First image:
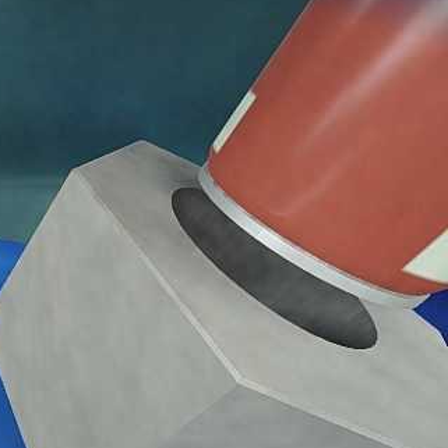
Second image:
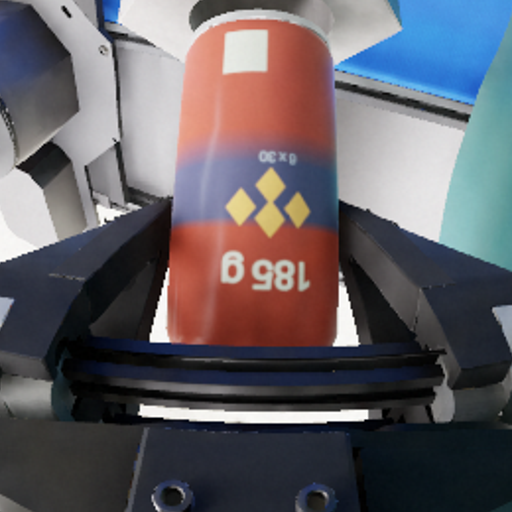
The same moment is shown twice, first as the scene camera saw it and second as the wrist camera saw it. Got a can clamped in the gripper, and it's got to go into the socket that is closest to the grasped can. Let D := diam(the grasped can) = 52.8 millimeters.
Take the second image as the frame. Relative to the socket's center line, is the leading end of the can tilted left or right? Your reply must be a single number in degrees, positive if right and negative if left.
1

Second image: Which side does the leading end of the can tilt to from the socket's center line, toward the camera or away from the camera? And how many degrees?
away, 4°

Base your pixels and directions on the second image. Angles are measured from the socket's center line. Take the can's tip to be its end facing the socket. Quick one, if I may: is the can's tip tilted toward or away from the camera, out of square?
Away
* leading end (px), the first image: (298, 224)
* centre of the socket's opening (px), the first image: (266, 253)
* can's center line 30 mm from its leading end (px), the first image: (398, 113)
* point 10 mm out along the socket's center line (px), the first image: (295, 225)
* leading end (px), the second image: (259, 49)
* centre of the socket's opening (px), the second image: (261, 23)
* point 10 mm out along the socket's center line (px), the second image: (260, 47)
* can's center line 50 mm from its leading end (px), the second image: (256, 183)
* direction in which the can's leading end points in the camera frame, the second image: [0.03, -0.94, 0.33]
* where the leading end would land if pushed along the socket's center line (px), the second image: (260, 24)
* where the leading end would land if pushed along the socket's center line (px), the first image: (267, 254)
